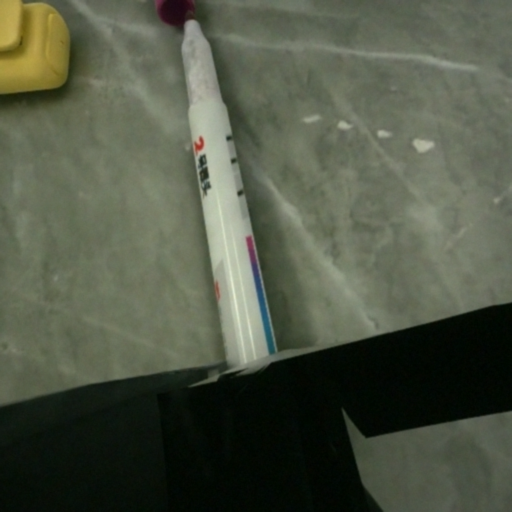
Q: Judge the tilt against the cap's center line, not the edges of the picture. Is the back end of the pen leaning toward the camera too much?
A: Yes

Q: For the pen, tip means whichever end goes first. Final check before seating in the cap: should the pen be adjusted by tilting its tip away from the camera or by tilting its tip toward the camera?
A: It should be adjusted by tilting its tip 8° toward the camera.

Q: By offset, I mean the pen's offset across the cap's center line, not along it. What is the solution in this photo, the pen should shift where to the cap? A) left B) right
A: A

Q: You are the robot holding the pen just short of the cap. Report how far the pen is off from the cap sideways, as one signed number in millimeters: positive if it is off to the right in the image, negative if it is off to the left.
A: +4 mm

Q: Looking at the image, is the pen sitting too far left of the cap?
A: No
